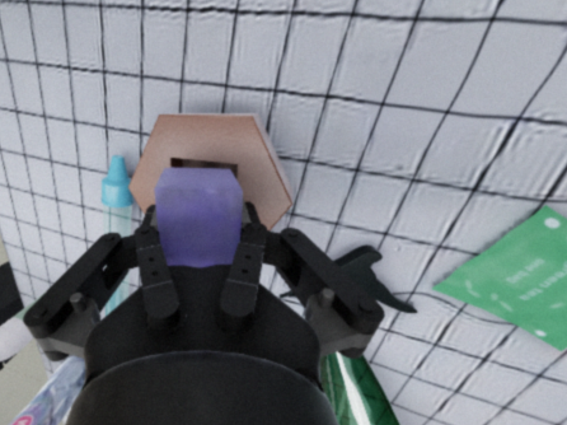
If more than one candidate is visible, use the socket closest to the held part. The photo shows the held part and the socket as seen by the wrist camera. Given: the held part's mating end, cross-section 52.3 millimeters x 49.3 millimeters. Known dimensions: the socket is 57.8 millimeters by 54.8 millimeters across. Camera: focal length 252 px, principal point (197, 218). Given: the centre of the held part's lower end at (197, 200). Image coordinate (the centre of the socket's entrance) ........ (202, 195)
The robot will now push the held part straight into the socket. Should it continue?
Not yet. Tilt the held part's rear end 17 degrees left, pivoting on its leading end. Then slide it straight in.
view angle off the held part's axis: 20 degrees
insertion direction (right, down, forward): [0.31, -0.39, 0.87]
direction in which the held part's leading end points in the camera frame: [0.02, -0.41, 0.91]
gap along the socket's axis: 12.7 mm
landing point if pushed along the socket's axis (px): (202, 195)
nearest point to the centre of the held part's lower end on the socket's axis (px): (197, 200)
